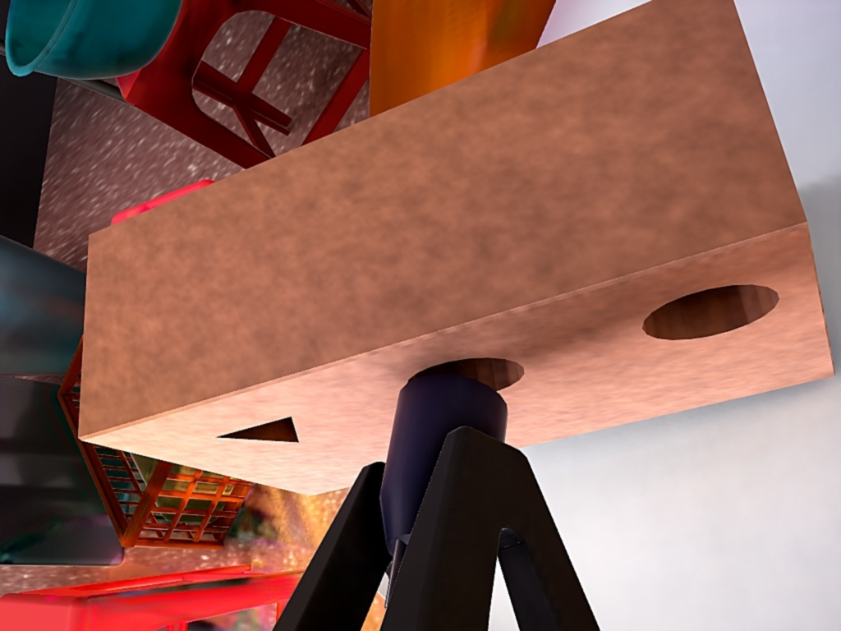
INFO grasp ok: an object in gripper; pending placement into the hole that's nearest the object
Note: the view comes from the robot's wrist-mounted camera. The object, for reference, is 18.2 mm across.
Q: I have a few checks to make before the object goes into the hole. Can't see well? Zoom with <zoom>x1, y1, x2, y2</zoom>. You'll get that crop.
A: <zoom>310, 290, 560, 540</zoom>
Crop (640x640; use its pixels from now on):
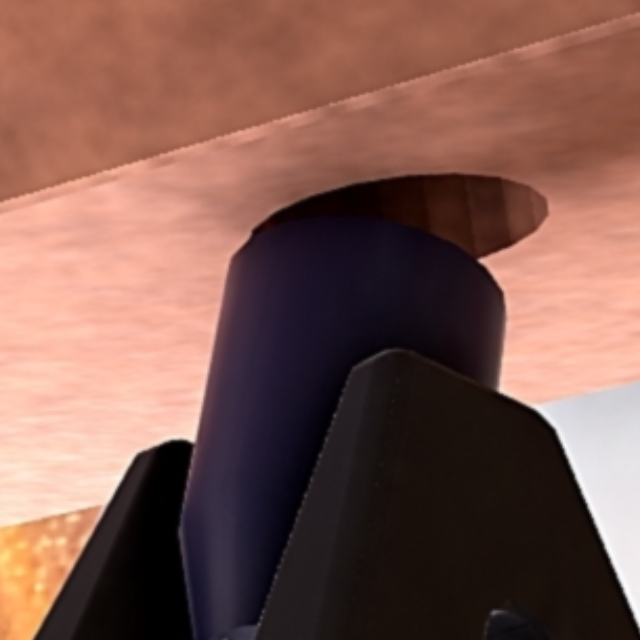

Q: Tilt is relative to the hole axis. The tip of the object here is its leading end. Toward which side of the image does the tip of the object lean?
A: Right

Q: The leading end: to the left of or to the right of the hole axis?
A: Left

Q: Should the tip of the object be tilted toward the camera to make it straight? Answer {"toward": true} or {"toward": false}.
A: {"toward": true}

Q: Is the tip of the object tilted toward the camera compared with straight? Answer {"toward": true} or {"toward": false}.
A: {"toward": false}

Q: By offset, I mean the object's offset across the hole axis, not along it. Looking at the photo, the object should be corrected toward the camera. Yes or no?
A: No

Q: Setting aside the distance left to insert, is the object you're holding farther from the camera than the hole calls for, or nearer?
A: Nearer
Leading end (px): [365, 299]
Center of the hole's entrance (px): [398, 229]
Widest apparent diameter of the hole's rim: 302 px
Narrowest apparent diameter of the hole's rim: 99 px
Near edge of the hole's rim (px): [392, 177]
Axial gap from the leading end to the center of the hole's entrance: 5.2 mm
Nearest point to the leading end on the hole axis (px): [408, 305]
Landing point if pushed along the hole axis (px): [355, 223]
